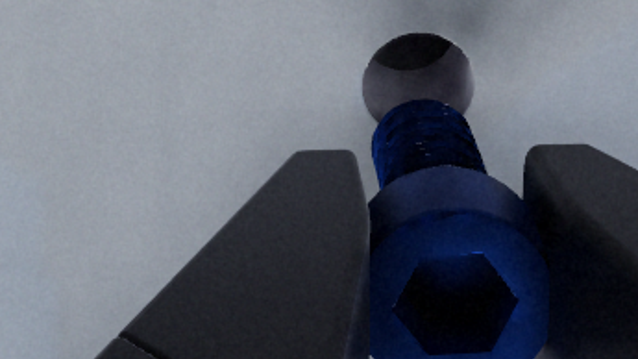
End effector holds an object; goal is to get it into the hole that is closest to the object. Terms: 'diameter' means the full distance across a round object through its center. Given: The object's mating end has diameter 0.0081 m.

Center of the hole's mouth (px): (418, 85)
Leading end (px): (422, 144)
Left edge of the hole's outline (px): (363, 95)
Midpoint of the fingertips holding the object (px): (420, 223)
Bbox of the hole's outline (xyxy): [363, 34, 473, 136]
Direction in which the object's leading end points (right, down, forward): [-0.01, -0.29, 0.96]
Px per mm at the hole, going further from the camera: 11.3
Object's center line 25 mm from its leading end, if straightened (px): (451, 312)
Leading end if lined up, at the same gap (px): (426, 125)
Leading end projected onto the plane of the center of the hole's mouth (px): (415, 104)
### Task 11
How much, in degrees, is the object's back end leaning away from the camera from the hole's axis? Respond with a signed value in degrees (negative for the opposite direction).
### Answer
-5
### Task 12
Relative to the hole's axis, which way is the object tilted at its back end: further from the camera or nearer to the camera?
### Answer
Nearer
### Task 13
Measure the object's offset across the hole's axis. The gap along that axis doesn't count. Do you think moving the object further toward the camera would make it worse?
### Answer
No
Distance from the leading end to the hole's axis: 1.7 mm
